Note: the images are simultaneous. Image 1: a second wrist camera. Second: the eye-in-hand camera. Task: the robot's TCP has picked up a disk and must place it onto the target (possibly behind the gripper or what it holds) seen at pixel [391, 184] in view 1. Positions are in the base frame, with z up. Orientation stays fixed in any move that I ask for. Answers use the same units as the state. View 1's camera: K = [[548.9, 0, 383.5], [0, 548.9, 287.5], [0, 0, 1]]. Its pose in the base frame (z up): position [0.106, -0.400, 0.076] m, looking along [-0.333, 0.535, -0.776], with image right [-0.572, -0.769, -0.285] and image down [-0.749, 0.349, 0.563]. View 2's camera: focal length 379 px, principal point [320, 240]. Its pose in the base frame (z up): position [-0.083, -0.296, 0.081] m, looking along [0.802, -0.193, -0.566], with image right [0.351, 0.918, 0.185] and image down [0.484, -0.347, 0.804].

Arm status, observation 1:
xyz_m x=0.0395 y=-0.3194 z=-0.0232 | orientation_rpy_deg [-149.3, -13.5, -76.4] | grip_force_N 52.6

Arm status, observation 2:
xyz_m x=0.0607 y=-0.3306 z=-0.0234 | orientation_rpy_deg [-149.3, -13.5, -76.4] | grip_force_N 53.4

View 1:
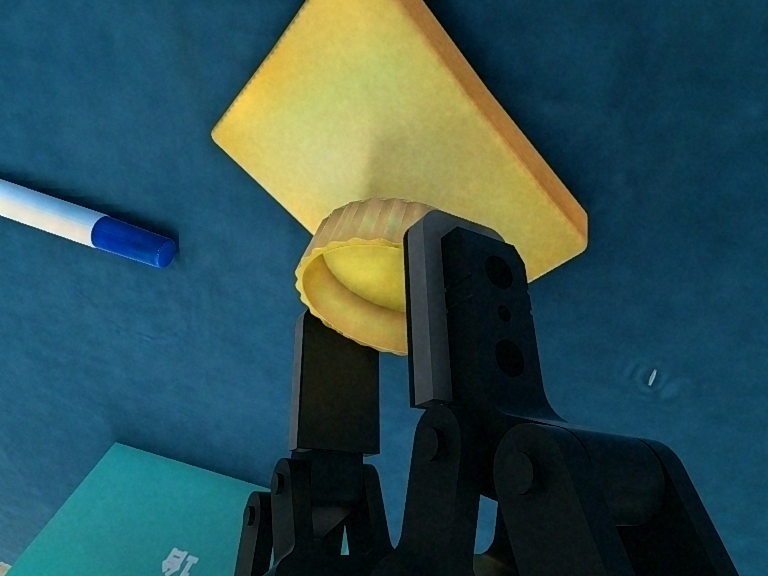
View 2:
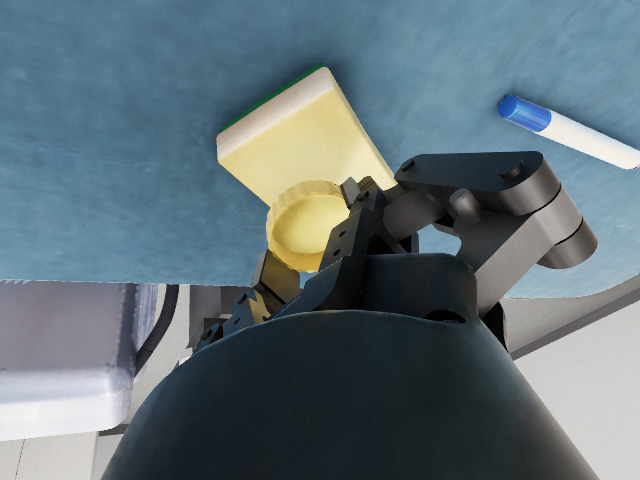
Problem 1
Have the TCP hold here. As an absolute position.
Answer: x=0.0607 y=-0.3306 z=-0.0234
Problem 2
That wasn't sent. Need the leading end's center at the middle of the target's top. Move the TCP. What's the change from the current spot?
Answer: x=0.0113 y=0.0063 z=-0.0299
